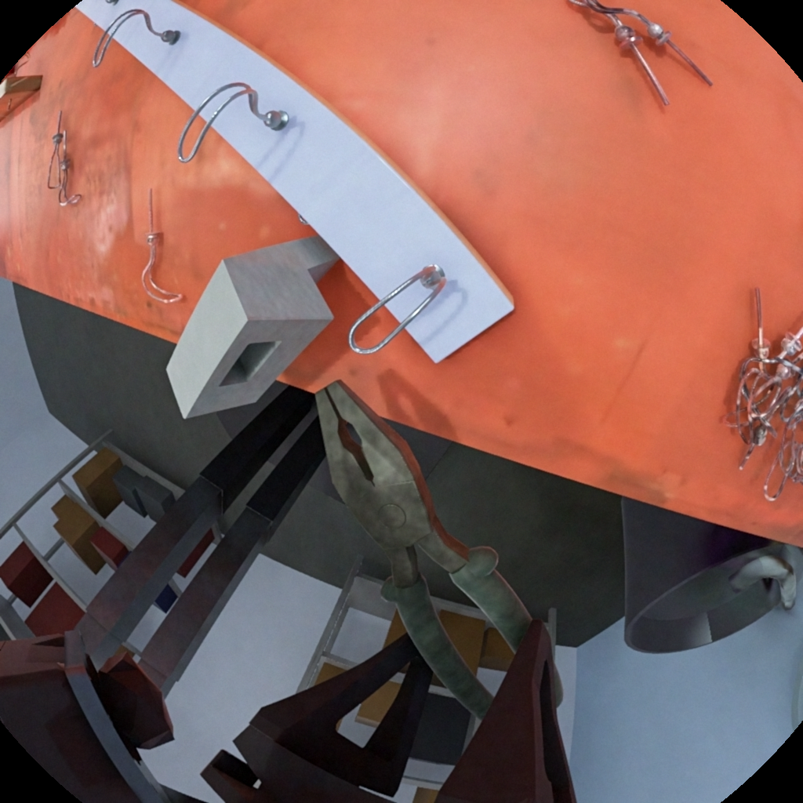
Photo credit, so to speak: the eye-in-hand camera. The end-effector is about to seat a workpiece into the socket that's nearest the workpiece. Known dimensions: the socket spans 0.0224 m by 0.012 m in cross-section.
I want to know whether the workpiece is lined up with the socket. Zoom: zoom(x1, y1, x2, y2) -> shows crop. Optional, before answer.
zoom(120, 220, 440, 540)
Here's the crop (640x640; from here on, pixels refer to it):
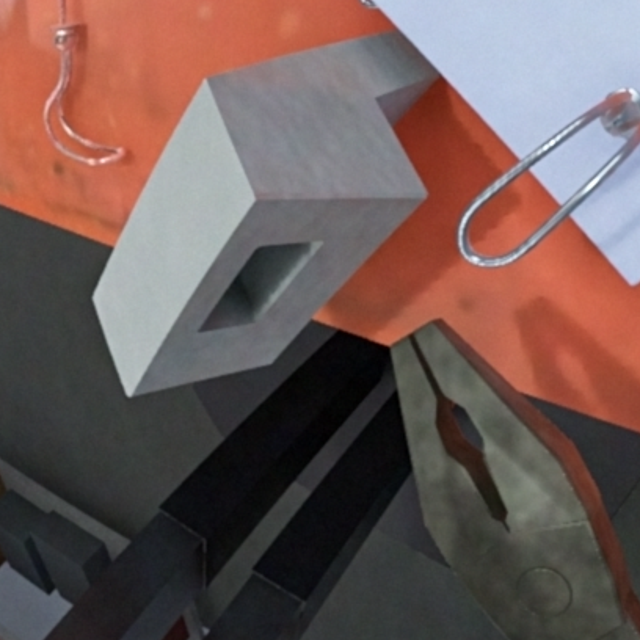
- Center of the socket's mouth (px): (257, 288)
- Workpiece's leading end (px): (415, 330)
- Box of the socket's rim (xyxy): [195, 240, 325, 333]
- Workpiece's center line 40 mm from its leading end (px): (539, 556)
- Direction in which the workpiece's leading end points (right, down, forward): [-0.47, -0.88, -0.05]
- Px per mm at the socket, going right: 6.7
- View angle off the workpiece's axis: 85 degrees
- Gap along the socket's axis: 15 mm
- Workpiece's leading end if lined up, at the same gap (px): (298, 377)
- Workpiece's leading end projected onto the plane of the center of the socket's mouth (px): (372, 249)

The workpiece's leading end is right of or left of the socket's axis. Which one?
Right

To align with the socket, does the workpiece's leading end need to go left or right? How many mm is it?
Left, 19 mm

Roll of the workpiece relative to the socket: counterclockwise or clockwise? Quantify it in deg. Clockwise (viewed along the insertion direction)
Clockwise, 17 degrees

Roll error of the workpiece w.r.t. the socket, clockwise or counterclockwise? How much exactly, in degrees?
Clockwise, 17 degrees

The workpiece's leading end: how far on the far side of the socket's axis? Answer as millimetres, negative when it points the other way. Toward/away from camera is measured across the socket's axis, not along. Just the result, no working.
7

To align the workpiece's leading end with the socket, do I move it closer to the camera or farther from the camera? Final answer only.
Closer

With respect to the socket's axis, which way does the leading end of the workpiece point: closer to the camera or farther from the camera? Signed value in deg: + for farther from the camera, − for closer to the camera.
-10

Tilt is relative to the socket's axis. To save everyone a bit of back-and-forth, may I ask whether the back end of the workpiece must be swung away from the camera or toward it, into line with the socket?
Toward
